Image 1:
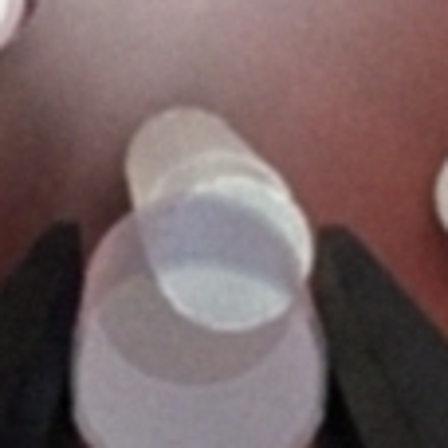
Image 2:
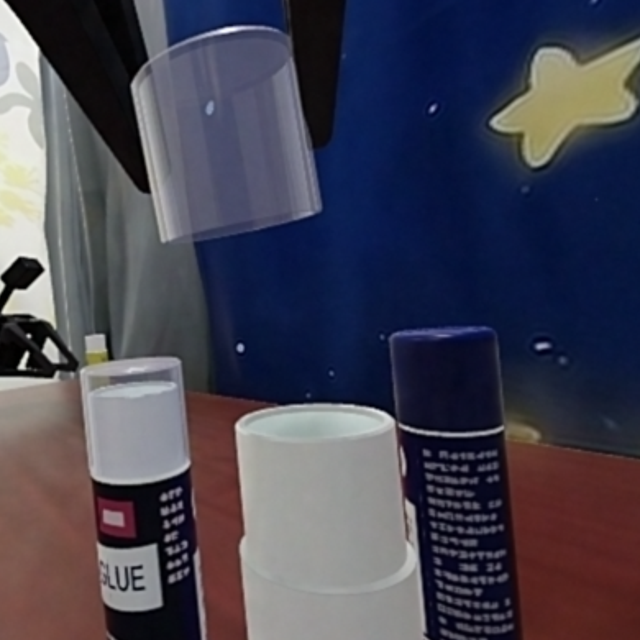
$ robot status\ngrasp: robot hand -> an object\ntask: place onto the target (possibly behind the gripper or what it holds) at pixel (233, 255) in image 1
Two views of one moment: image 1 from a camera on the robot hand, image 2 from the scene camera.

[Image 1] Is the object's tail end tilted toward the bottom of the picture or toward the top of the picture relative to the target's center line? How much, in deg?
down, 6 degrees
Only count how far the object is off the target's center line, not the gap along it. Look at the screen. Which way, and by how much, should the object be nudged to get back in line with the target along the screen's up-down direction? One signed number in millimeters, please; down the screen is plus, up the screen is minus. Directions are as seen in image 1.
+2.1 mm
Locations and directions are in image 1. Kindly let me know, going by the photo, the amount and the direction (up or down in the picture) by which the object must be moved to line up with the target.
Down, 2.1 mm
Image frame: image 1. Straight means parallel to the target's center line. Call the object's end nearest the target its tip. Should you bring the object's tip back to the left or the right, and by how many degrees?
The left, 4°
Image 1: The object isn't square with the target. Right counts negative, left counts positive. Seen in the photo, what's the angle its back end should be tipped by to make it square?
-4°
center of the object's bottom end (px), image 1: [195, 296]
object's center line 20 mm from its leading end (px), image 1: [198, 366]
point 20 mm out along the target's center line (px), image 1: [253, 290]
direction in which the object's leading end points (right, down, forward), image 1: [0.02, -0.10, 1.00]
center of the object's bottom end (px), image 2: [239, 228]
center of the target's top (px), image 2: [311, 419]
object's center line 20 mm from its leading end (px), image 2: [216, 100]
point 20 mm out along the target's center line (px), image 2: [298, 285]
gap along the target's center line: 30.0 mm
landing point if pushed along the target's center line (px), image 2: [257, 417]
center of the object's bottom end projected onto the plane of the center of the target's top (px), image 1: [176, 241]
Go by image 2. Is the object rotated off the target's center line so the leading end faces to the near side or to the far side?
far side
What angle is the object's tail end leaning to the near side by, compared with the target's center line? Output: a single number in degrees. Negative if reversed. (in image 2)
5
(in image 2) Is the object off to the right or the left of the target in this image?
The left
